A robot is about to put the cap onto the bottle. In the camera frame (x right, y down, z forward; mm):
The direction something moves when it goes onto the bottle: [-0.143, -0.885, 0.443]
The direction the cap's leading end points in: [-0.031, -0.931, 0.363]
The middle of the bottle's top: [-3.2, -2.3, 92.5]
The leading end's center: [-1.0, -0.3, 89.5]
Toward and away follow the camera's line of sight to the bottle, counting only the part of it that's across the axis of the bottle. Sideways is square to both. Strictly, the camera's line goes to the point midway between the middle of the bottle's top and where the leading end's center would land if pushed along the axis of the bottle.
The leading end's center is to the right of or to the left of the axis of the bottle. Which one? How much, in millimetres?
1.8 mm right
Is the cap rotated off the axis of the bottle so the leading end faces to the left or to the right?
right
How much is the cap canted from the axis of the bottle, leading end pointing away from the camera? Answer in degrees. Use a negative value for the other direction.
-5.0
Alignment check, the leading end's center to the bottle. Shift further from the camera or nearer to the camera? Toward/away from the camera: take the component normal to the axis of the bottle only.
further
